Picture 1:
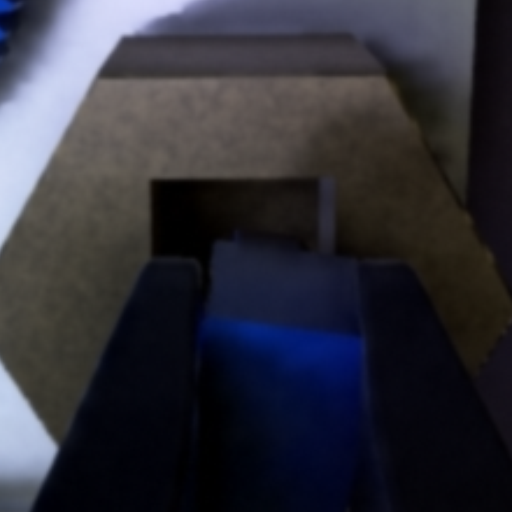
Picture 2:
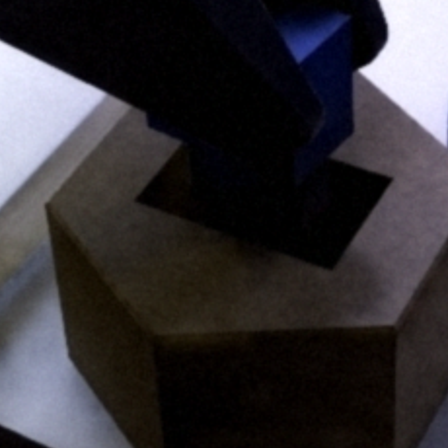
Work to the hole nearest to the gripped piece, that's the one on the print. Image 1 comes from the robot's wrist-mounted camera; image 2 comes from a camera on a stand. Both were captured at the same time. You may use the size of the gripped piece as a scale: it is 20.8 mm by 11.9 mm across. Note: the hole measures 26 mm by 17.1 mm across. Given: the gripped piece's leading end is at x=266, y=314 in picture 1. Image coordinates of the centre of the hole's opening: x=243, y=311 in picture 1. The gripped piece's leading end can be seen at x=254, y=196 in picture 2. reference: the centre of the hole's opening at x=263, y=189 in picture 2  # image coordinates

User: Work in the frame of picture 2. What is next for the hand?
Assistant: Tilt the gripped piece's back end 2° closer to the camera, pivoting on its leading end. Twist it 8° counterclockwise, as seen from its back end. Shift the gripped piece 1.9 mm farther from the camera. Then push it straight in.
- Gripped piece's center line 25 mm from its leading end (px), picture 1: x=271, y=454
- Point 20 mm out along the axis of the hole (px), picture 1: x=248, y=407
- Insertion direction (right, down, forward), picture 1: [0.01, -0.20, 0.98]
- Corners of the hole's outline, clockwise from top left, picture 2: x=202, y=117, x=394, y=178, x=331, y=270, x=133, y=201
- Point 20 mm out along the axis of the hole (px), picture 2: x=257, y=57
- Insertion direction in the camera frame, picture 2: [0.09, 0.80, 0.60]
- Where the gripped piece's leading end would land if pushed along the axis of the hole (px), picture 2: x=254, y=200
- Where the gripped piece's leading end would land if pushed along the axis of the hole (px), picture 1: x=266, y=312

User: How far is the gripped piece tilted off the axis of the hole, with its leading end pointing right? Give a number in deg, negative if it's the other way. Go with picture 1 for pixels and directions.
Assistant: 2
